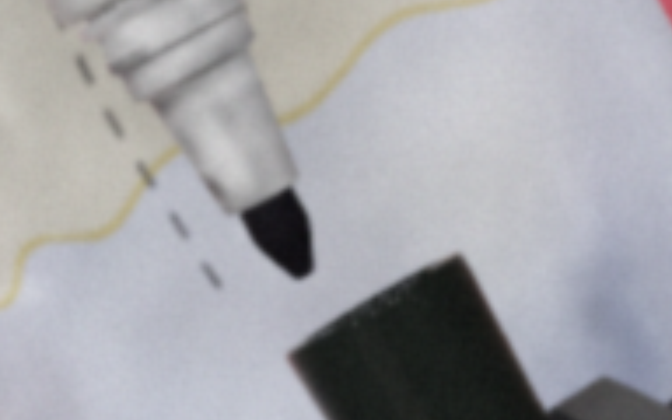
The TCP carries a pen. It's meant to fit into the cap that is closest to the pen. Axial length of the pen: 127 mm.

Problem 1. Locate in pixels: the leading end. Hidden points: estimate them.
(305, 275)
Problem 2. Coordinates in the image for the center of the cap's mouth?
(371, 302)
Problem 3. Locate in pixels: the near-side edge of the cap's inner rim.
(373, 304)
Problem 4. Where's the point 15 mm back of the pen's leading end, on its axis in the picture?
(219, 115)
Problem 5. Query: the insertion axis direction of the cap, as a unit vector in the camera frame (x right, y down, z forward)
[0.51, 0.85, 0.15]
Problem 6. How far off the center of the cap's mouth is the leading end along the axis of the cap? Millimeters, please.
4.4 mm
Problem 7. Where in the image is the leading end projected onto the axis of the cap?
(342, 253)
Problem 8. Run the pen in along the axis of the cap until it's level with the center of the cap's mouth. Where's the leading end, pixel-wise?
(332, 320)
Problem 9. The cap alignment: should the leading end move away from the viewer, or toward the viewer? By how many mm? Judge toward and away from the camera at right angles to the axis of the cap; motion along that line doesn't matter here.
Can't tell exactly from this view: probably between 21.0 mm toward and 8.0 mm away. I'd look again from closer, or from another side.
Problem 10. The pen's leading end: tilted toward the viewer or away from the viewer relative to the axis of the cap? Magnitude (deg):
Away, 10 deg
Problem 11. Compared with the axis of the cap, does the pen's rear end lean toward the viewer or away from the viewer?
Toward
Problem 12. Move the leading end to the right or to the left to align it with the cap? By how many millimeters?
Right, 3.5 mm
